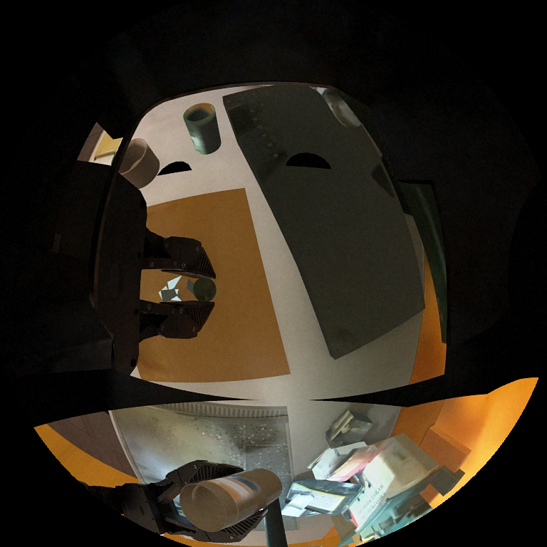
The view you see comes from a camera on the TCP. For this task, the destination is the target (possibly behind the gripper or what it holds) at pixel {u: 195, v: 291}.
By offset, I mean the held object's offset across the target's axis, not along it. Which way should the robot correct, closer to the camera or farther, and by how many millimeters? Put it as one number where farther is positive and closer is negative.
+15 mm
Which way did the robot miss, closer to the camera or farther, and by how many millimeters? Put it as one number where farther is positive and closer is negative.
-15 mm
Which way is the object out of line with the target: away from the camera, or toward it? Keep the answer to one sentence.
It is out of line toward the camera.
